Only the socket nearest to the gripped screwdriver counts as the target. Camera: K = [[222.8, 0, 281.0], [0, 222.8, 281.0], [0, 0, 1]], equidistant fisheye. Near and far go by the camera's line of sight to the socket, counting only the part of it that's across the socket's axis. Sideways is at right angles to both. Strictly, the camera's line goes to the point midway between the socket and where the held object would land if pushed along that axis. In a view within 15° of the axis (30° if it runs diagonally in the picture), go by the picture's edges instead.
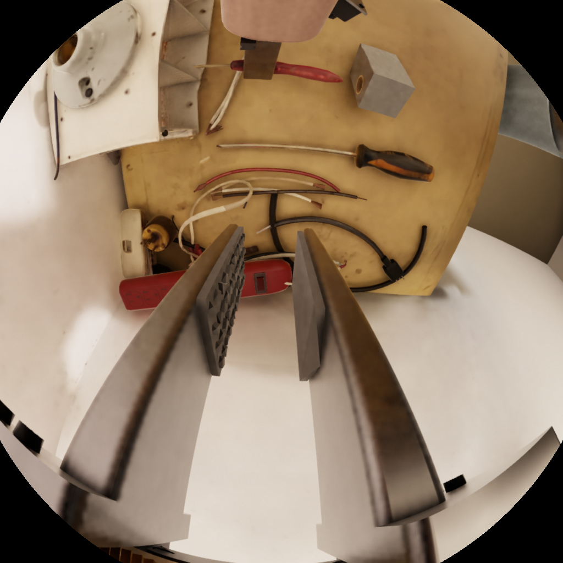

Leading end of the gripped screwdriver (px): (342, 80)
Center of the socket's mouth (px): (359, 84)
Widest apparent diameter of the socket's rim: 17 px
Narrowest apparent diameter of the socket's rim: 5 px
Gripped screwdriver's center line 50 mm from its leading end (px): (293, 70)
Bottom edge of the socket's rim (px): (357, 92)
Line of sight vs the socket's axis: 74°
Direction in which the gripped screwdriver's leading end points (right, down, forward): [0.98, -0.04, 0.20]
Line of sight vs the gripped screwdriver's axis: 68°
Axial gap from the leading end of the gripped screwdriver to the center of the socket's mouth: 18.3 mm
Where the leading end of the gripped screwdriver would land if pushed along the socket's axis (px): (359, 84)
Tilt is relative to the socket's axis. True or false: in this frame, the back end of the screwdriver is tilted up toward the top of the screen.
True
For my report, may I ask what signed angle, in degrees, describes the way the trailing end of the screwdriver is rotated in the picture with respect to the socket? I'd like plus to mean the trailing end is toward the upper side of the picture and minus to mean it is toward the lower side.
+3°
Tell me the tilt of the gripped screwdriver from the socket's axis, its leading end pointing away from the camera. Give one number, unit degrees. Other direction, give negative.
10
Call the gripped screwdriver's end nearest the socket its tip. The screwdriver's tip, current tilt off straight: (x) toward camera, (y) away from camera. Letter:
y
